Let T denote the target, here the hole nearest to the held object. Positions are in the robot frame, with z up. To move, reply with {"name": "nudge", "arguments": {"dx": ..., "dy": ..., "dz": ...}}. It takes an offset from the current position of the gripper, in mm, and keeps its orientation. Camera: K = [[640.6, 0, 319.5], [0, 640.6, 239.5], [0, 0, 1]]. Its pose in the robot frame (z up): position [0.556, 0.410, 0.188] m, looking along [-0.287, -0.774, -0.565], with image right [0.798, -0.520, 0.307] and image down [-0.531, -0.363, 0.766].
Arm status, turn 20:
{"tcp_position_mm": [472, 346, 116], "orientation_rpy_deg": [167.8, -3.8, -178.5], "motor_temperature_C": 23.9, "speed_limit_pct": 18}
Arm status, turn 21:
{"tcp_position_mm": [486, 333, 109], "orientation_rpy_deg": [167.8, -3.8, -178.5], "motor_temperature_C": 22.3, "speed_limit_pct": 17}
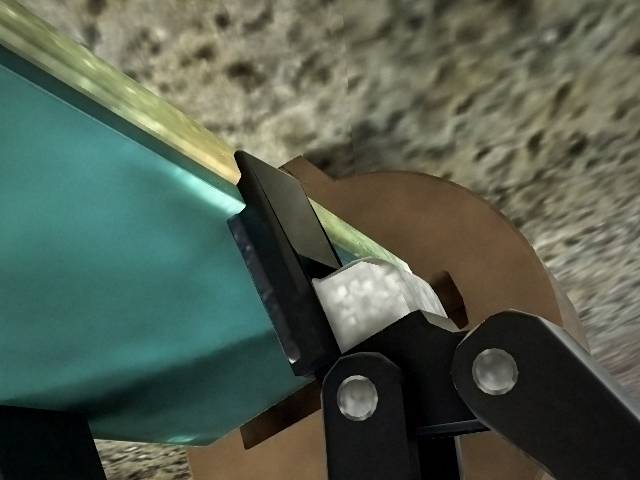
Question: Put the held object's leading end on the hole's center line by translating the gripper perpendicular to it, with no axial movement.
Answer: {"name": "nudge", "arguments": {"dx": 0, "dy": 0, "dz": -5}}
